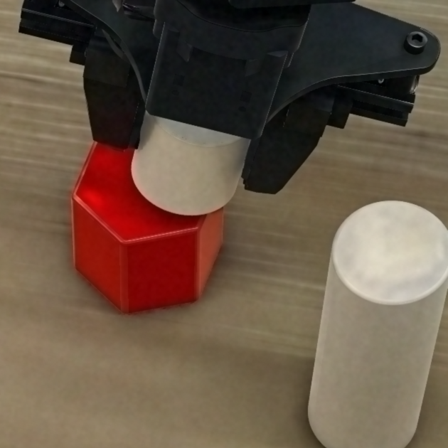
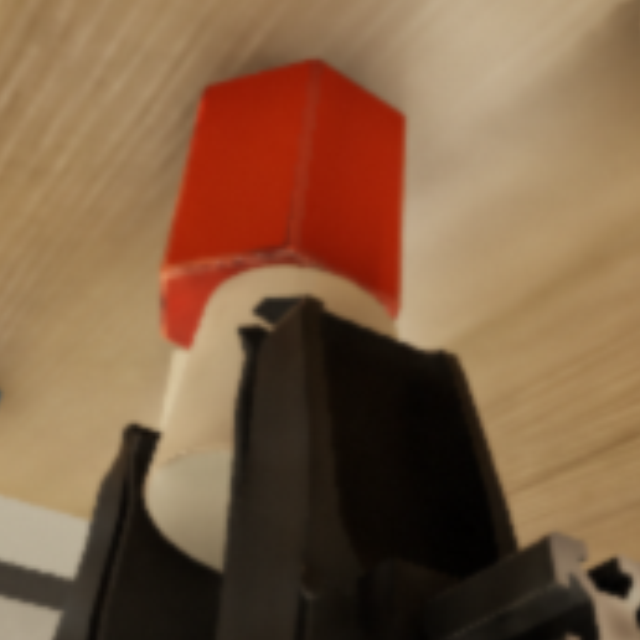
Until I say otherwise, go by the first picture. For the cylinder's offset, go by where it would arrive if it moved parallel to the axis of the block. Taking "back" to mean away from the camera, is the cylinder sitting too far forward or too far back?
too far forward
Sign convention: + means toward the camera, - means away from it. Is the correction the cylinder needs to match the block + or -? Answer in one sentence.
The correction is -.
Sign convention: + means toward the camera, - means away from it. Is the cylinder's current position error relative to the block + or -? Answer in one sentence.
The error is +.
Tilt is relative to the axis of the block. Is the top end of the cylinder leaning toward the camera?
No
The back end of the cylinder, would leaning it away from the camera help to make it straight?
No
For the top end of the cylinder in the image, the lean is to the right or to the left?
right
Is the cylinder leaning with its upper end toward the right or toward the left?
Its upper end is leaning toward the right.
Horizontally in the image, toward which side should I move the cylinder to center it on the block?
The left.
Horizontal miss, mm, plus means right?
9.9 mm
